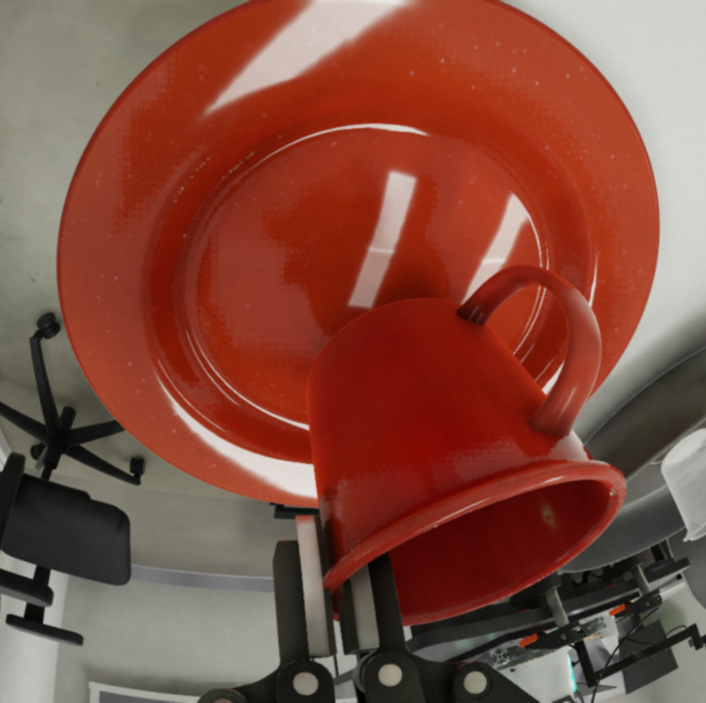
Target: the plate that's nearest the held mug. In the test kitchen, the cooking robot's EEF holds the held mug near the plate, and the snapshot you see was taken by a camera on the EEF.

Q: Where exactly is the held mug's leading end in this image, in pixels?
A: [405, 381]

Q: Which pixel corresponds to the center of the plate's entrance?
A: [386, 346]

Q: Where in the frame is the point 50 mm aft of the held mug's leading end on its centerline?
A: [448, 484]

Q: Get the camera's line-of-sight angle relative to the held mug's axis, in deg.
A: 46°

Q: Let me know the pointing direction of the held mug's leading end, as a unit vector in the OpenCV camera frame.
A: [-0.22, -0.61, 0.77]

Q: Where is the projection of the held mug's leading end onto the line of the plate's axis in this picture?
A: [390, 362]

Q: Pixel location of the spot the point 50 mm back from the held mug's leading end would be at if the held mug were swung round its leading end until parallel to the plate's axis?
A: [436, 490]

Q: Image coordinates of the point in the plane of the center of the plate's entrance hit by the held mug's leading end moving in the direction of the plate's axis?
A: [400, 365]

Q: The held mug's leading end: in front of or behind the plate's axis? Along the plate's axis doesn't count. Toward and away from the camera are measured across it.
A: Behind

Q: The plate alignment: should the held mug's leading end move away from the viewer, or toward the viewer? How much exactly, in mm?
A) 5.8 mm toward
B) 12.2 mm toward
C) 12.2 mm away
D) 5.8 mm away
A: B

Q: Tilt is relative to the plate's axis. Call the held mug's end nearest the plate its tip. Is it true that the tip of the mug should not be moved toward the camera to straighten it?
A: No

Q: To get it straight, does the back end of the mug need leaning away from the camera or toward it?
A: Away from the camera

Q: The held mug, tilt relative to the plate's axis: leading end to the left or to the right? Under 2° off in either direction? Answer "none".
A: Left
